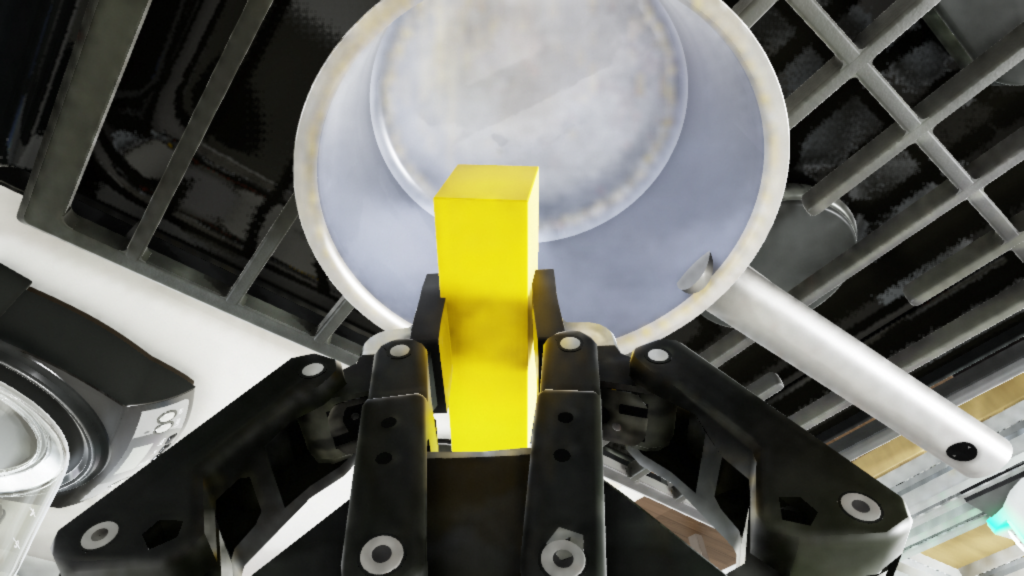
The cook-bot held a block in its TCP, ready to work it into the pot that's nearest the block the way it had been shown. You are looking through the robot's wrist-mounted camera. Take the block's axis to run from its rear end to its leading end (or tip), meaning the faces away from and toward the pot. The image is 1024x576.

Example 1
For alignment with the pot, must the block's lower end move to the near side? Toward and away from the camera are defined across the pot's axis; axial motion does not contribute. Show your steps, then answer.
Leading end at (500, 292), pot at (543, 211)
Gap along the axis ≈ 22.7 mm
Pushed straight in, it lands at (499, 248)
Its miss has a component of 32.9 px to the far side
Scale that way ≈ 2.44 px/mm
Offset = 32.9 / 2.44 = 13.5 mm
=> Yes
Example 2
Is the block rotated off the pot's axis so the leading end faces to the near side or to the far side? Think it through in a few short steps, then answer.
Leading end at (500, 292)
20 mm back along its center line: (490, 325)
If it were straight, that would be at (502, 338)
The difference has a component of 11.8 px to the near side
At about 2.47 px/mm, that's 11.8 / 2.47 = 4.8 mm
Its rear end leans asin(4.8 / 20) = 14° that way, so its leading end points to the far side
=> Far side
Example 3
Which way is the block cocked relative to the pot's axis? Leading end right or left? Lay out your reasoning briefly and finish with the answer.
Leading end at (500, 292)
20 mm back along its center line: (490, 325)
If it were straight, that would be at (502, 338)
The difference has a component of 10.3 px left
At about 3.49 px/mm, that's 10.3 / 3.49 = 3.0 mm
Its rear end leans asin(3.0 / 20) = 9° that way, so its leading end points right
=> Right
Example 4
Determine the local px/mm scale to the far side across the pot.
2.6
